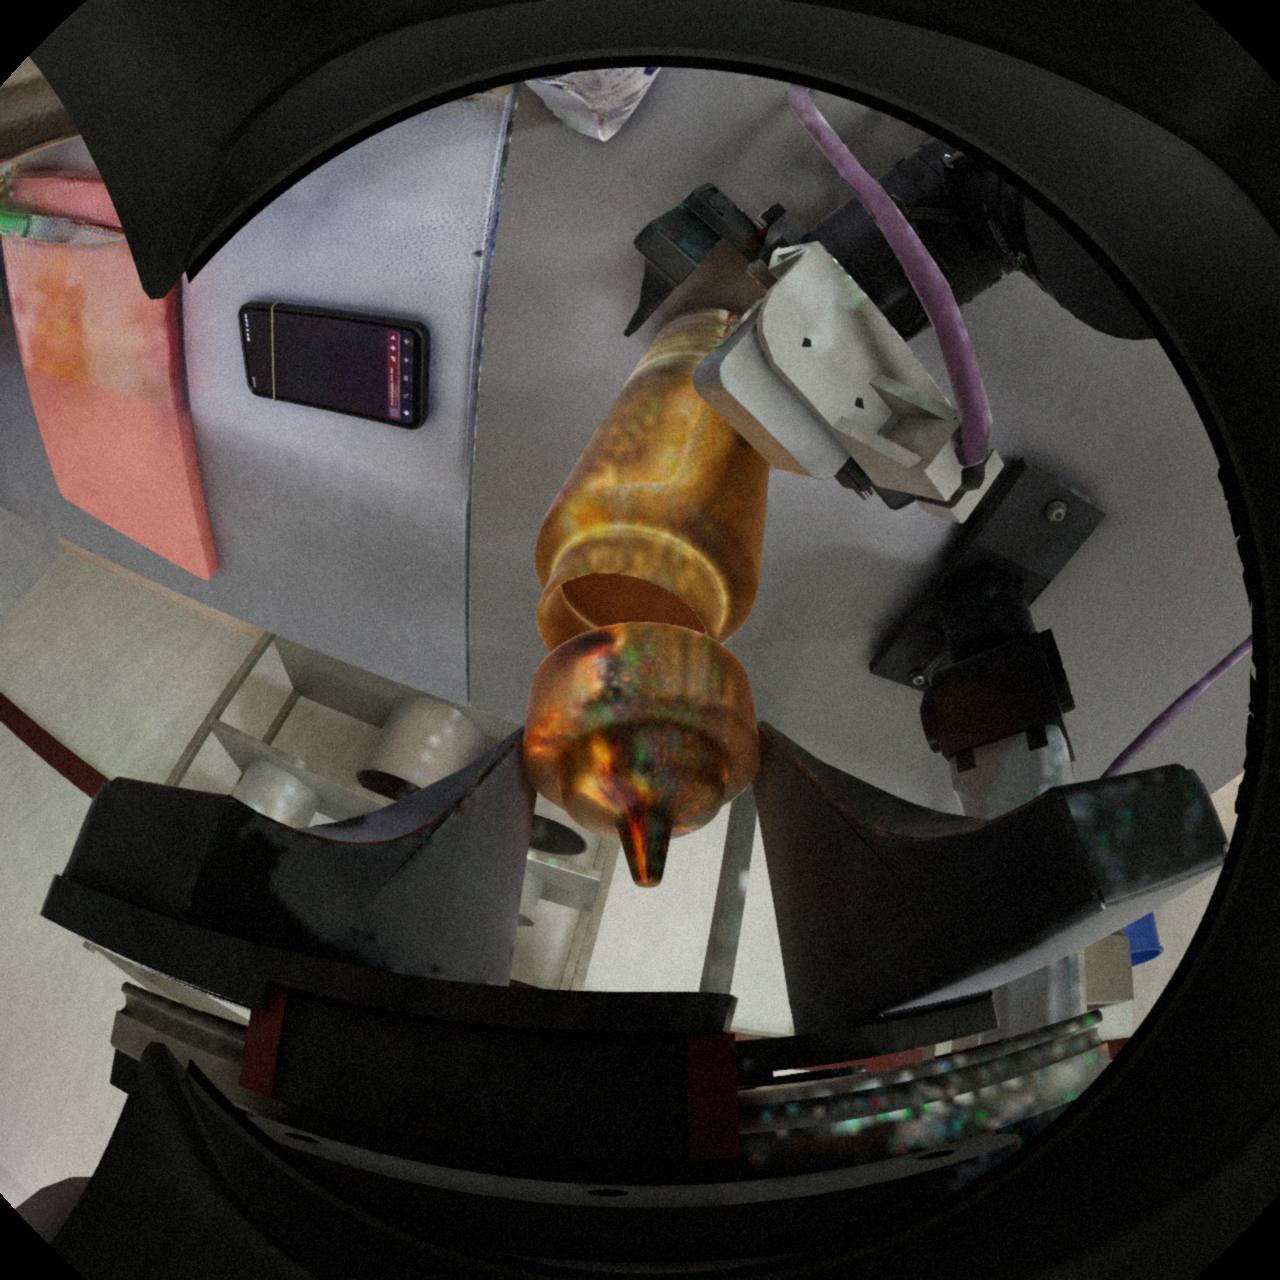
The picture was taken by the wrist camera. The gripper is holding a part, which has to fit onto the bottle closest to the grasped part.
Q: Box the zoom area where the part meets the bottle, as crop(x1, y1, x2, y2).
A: crop(310, 500, 870, 1060)
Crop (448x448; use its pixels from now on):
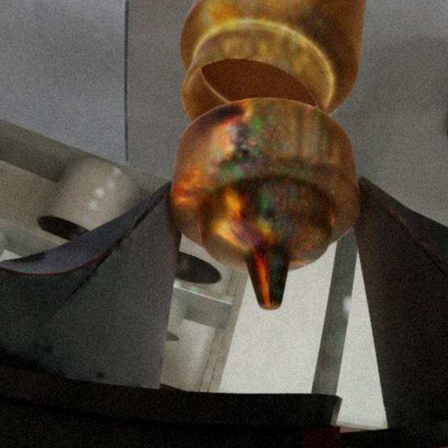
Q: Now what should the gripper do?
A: Swing the part's back end 12° left and 6° away from the camera, pivoting on its leading end. Move the part 9.1 mm left. Then push it straight on.
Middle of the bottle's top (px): [250, 112]
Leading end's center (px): [264, 162]
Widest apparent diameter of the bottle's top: 147 px
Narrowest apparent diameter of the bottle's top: 96 px
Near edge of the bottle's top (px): [264, 59]
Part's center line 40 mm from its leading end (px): [266, 274]
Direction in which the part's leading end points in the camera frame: [-0.02, -0.69, 0.72]
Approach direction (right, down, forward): [0.21, -0.72, 0.66]
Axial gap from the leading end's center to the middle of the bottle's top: 18.1 mm
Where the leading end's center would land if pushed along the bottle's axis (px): [275, 121]
